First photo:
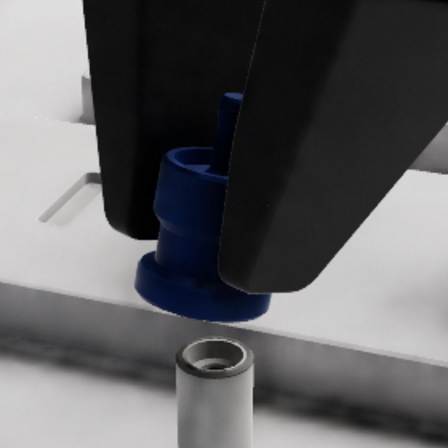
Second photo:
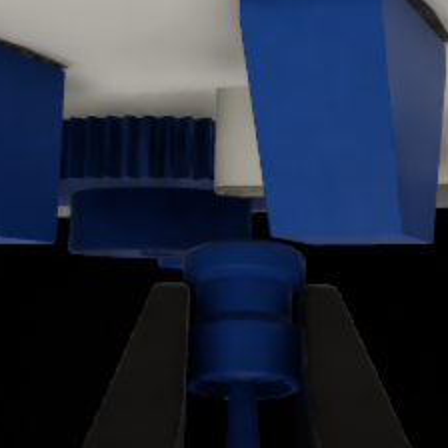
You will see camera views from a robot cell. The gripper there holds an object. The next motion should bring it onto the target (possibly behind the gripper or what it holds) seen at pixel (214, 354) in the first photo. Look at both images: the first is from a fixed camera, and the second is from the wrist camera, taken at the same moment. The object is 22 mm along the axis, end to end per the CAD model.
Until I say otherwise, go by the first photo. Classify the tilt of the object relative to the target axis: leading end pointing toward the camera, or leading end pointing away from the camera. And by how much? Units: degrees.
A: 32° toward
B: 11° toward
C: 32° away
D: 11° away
B

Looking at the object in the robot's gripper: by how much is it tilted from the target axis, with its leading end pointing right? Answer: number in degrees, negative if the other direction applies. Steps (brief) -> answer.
Leading end at (200, 299)
20 mm back along its center line: (235, 118)
If it were straight, that would be at (198, 128)
The difference has a component of 37.1 px right
At about 9.93 px/mm, that's 37.1 / 9.93 = 3.7 mm
Its tail end leans asin(3.7 / 20) = 11° that way, so its leading end points left
Answer: -11
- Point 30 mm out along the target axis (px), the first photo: (212, 100)
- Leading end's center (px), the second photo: (244, 257)
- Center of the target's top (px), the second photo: (249, 194)
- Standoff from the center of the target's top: 7.4 mm
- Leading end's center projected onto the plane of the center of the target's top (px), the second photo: (245, 195)
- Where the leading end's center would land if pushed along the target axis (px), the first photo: (201, 358)

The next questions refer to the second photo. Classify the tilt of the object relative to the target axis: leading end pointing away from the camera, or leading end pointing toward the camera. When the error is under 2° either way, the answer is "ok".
Away

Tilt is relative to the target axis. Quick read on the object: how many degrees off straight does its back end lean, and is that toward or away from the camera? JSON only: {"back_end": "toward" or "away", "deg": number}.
{"back_end": "toward", "deg": 15}
